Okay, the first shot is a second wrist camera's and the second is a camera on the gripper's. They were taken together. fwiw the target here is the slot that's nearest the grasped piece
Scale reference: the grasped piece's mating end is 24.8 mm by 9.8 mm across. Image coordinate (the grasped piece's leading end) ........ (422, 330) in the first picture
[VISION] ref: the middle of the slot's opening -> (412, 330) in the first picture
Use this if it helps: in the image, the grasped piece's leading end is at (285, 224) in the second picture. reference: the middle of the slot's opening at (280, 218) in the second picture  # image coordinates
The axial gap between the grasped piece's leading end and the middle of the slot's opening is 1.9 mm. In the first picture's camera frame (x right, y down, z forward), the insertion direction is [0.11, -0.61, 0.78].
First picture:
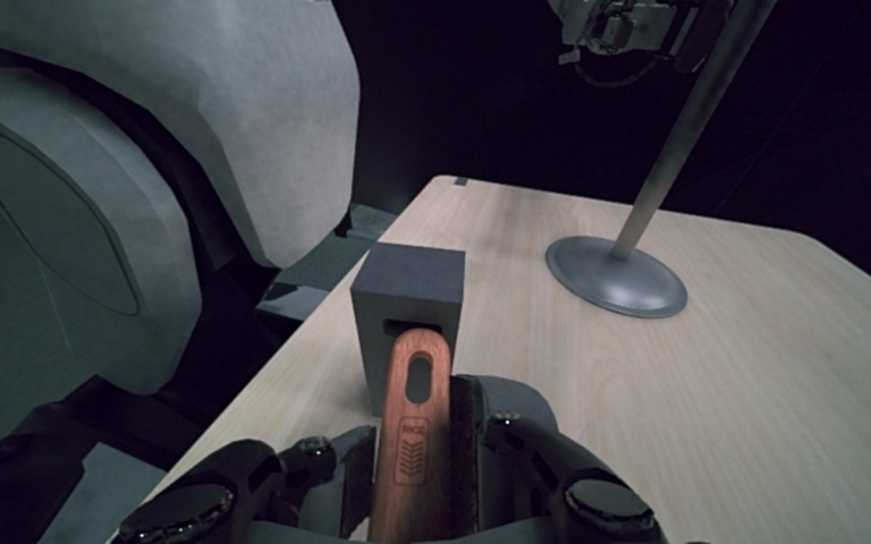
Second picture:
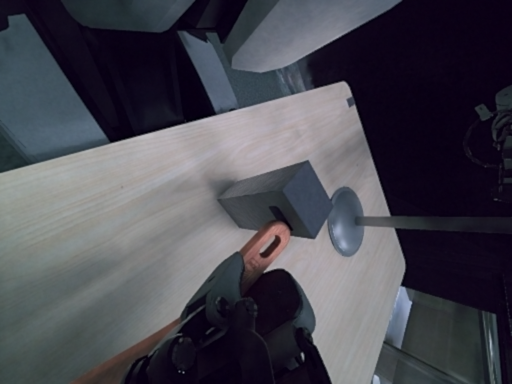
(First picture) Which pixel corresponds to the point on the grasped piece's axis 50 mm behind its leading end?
(412, 466)

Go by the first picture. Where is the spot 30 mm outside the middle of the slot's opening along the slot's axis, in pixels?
(398, 392)

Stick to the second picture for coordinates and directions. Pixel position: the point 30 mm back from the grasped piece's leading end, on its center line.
(258, 252)

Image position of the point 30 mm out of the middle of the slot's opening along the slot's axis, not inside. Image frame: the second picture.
(258, 247)

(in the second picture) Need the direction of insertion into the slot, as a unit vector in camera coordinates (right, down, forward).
[0.61, -0.62, 0.50]

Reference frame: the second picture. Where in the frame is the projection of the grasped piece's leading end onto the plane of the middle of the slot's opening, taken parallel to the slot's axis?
(286, 223)

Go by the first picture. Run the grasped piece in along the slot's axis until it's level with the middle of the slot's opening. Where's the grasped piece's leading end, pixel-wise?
(423, 327)

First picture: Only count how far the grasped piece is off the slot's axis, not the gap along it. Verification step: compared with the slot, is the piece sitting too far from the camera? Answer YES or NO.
NO

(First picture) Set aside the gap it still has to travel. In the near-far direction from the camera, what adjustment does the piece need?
Move it farther from the camera.

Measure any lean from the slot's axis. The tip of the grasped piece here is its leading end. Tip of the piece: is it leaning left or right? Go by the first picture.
Left.

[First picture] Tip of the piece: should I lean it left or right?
Right.

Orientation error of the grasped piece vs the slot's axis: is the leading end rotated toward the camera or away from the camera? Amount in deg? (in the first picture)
Toward, 17°

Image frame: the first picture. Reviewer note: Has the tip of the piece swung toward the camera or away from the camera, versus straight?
The tip has swung 17° toward the camera.

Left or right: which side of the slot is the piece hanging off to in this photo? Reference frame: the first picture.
right

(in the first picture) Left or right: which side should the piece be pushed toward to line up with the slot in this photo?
left
